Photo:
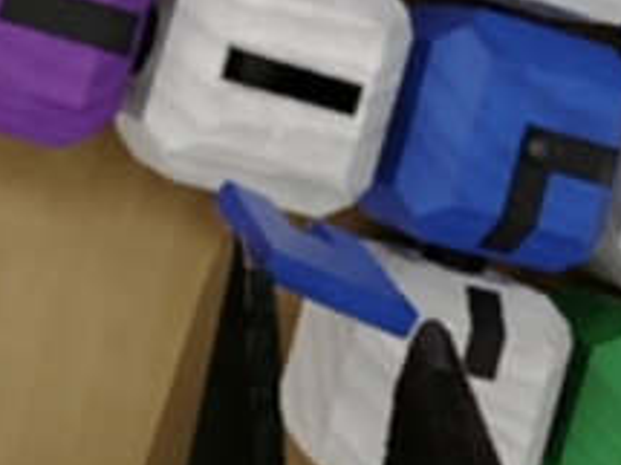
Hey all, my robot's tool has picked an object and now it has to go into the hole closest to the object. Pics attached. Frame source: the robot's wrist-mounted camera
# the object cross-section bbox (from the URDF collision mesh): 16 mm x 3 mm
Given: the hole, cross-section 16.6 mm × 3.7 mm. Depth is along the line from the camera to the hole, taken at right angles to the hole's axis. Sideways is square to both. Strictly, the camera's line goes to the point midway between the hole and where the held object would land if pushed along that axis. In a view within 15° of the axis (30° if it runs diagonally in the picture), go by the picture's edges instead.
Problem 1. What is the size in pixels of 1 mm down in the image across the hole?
8.8
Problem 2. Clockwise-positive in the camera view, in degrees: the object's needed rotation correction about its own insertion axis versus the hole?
-9°
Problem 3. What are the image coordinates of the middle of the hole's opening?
[294, 82]
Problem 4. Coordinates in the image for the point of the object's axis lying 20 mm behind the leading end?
[334, 287]
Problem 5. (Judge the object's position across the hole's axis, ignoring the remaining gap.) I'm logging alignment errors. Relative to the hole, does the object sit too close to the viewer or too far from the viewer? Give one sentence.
It sits too close to the viewer.
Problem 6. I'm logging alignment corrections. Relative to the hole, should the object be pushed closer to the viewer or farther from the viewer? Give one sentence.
It should be pushed farther from the viewer.
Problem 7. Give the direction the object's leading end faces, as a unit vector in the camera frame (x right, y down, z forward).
[-0.26, -0.25, 0.93]
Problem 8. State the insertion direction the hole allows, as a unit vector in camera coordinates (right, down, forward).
[-0.31, -0.06, 0.95]
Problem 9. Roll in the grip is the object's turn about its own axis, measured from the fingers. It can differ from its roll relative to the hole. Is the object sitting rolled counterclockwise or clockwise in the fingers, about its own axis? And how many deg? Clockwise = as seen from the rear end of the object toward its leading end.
Clockwise, 8 degrees
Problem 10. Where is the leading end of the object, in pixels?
[279, 211]
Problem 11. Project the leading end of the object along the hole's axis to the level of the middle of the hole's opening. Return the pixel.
[234, 187]
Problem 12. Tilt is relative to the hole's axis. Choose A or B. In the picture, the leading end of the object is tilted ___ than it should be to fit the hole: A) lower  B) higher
B
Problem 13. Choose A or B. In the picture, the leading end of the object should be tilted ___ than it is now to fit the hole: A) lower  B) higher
A
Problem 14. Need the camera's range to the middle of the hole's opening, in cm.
18.2 cm
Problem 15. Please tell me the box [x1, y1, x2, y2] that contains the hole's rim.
[224, 47, 364, 114]
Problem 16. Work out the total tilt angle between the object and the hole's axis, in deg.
11 degrees
